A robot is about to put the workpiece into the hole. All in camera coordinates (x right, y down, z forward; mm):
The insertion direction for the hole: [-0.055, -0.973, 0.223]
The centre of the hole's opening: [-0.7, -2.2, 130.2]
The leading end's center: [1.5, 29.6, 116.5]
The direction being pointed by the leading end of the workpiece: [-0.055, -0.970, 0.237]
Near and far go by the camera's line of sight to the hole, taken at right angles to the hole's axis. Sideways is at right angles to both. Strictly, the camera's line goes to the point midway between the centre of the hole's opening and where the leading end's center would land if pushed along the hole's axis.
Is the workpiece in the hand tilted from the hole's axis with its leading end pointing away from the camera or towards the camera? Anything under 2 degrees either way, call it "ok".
ok
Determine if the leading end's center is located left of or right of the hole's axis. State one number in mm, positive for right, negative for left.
0.4
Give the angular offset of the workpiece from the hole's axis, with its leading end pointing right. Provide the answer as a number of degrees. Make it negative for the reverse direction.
0
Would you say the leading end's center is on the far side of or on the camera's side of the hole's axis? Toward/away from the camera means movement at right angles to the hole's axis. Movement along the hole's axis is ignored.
Camera's side
